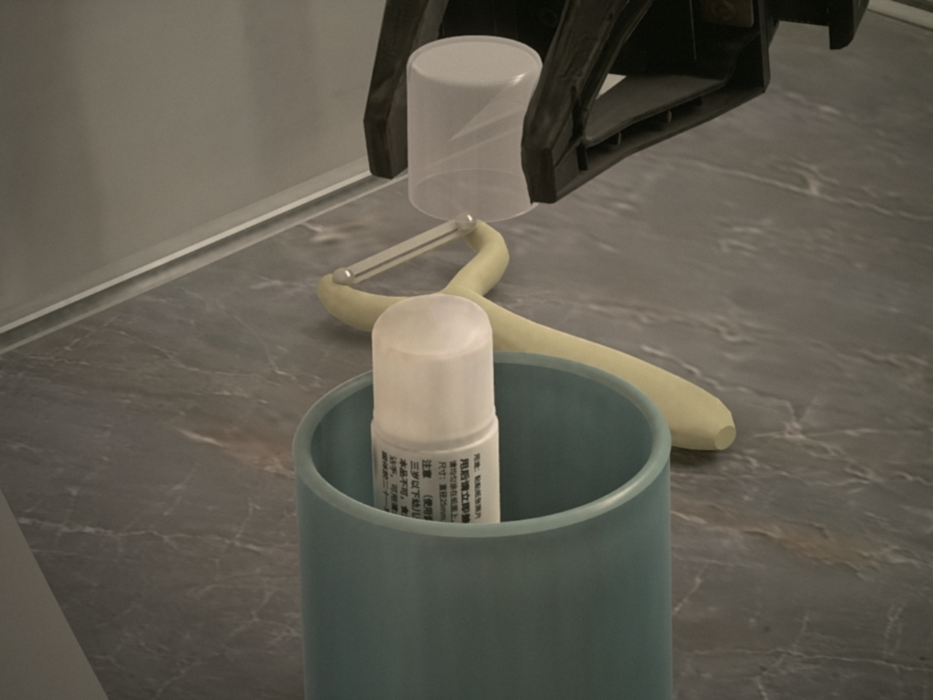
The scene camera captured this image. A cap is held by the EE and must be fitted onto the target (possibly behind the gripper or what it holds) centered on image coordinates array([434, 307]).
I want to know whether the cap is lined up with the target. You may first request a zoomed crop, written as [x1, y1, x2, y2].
[250, 0, 680, 430]
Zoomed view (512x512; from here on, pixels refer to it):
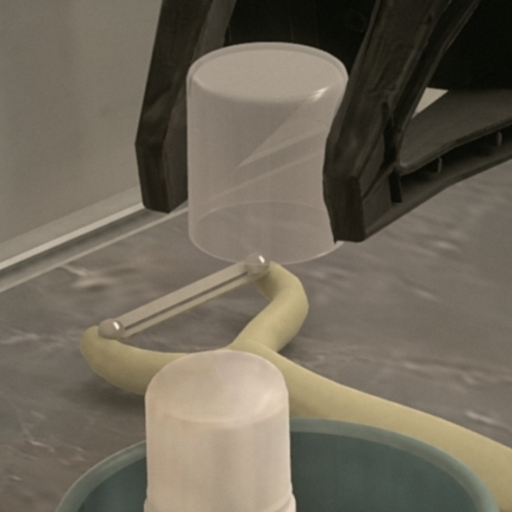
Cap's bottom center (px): x=268, y=232
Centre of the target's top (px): x=220, y=365
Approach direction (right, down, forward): [0.03, 0.89, 0.46]
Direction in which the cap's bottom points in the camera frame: [0.01, 0.89, 0.45]
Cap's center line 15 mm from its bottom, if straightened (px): x=266, y=145
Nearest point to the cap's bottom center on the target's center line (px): x=215, y=230
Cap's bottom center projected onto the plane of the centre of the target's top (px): x=272, y=367
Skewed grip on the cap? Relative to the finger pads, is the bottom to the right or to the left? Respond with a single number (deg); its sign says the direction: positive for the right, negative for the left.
0
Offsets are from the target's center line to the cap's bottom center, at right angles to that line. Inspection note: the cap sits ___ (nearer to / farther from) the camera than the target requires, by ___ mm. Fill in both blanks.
Nearer to, 1.4 mm
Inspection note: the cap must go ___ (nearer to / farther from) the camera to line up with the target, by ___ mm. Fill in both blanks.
Farther from, 1.4 mm
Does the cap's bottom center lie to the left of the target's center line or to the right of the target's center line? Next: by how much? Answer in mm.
8.5 mm right
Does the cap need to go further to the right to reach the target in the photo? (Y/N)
N
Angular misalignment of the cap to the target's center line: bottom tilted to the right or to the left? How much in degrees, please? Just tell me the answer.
1° left
